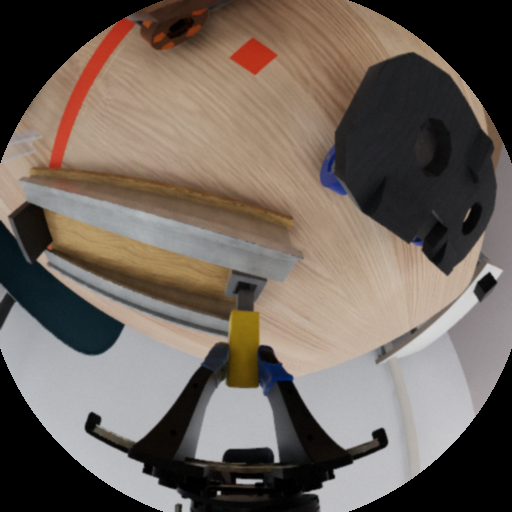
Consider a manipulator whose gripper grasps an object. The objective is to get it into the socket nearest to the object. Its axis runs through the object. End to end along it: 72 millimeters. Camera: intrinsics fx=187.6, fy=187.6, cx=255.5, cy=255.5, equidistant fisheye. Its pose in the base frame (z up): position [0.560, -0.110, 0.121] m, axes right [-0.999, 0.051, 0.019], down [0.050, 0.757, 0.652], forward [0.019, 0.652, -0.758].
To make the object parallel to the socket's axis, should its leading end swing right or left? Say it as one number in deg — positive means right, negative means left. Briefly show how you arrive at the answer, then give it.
Leading end at x=245, y=292
50 mm back along its center line: x=242, y=356
If it were straight, that would be at x=244, y=353
The difference has a component of 1.8 px left
At about 1.52 px/mm, that's 1.8 / 1.52 = 1.2 mm
Its back end leans asin(1.2 / 50) = 1° that way, so its leading end points right
Answer: -1
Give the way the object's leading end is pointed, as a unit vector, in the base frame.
[-0.05, -0.20, -0.98]
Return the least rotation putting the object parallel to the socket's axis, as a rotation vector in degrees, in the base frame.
[12, -3, 0]
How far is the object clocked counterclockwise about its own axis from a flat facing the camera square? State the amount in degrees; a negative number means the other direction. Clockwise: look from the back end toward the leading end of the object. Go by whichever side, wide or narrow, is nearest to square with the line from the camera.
-8
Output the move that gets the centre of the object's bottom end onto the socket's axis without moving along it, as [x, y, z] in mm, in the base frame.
[0.4, -0.4, 0.0]
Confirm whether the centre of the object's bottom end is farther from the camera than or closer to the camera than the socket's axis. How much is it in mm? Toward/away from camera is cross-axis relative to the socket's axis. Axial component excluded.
farther, 0.4 mm
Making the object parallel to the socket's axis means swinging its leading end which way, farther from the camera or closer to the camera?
farther
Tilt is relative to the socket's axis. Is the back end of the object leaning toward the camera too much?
No
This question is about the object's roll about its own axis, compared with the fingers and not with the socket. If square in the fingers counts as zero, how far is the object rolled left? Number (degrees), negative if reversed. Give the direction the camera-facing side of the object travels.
-5
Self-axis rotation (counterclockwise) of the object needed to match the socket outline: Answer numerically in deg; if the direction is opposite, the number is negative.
-7
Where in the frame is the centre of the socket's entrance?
x=244, y=289
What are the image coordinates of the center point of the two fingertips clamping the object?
x=242, y=347
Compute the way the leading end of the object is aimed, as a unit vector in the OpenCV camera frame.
[0.02, -0.79, 0.61]
